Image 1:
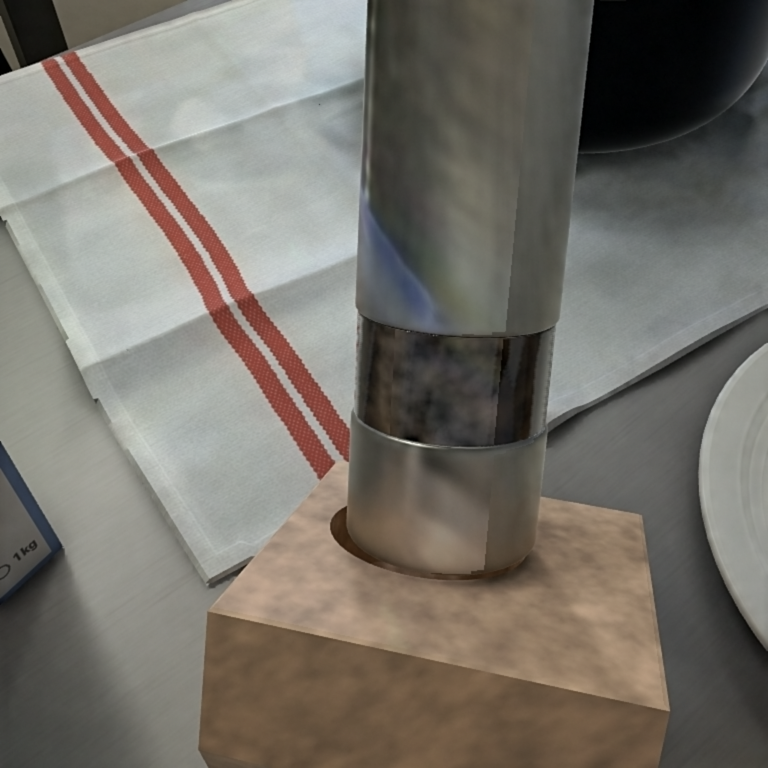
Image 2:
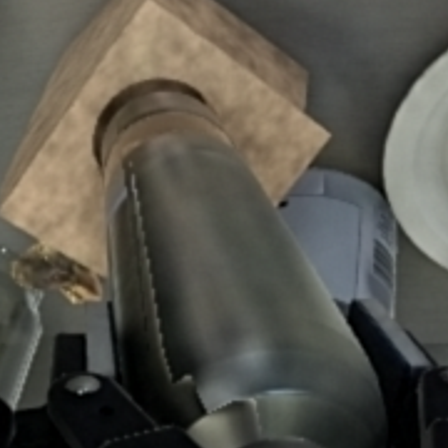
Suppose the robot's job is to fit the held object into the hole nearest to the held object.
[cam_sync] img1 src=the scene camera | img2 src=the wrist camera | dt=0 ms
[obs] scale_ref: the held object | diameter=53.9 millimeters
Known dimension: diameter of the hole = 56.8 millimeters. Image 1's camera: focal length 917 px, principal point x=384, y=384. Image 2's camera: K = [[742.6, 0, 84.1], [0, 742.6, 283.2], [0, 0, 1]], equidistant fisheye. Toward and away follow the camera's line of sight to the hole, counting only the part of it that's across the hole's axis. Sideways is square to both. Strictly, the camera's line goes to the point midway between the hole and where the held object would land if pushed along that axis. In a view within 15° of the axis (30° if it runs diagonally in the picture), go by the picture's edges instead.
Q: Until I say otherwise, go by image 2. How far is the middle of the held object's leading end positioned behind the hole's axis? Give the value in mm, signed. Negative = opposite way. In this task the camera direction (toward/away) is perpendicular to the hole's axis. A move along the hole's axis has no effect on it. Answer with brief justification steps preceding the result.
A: Image 2: leading end at x=164, y=151, hole at x=158, y=143
Image 1: leading end at x=440, y=531, hole at x=427, y=533
Let g be the gap along the axis, d the offset away from image 2's camera, and s the offset to the right in image 2
s ≈ 0.1 mm
In image 2 it looks 4.4 mm out along the axis: 0.3 g + 0.95 d = 4.4
In image 1 it looks 1.2 mm out along the axis: 0.92 g - 0.2 d + 0.35 s = 1.2
Solving: g = 2.1 mm, d = 4.0 mm
Answer: +4.0
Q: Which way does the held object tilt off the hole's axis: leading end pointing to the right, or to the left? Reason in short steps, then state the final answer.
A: Leading end at x=164, y=151
50 mm back along its center line: x=177, y=191
If it were straight, that would be at x=187, y=188
The difference has a component of 9.7 px to the left
At about 2.73 px/mm, that's 9.7 / 2.73 = 3.6 mm
Its rear end leans asin(3.6 / 50) = 4° that way, so its leading end points to the right
Answer: right
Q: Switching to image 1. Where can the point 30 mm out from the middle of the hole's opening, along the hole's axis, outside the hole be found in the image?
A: x=440, y=435
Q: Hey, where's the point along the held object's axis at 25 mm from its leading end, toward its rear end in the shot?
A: x=446, y=449
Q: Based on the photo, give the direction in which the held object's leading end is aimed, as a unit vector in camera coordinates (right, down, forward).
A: [-0.05, 0.95, 0.30]
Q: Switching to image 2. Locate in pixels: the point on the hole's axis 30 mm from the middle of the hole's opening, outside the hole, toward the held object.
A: x=171, y=163
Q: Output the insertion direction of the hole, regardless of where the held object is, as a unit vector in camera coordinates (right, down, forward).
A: [-0.07, -0.43, 0.90]
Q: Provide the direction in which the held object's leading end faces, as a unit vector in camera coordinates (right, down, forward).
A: [0.00, -0.45, 0.89]
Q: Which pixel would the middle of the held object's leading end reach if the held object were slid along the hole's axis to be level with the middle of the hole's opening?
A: x=163, y=150
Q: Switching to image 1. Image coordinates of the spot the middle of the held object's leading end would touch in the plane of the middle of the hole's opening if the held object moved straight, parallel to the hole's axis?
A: x=439, y=538
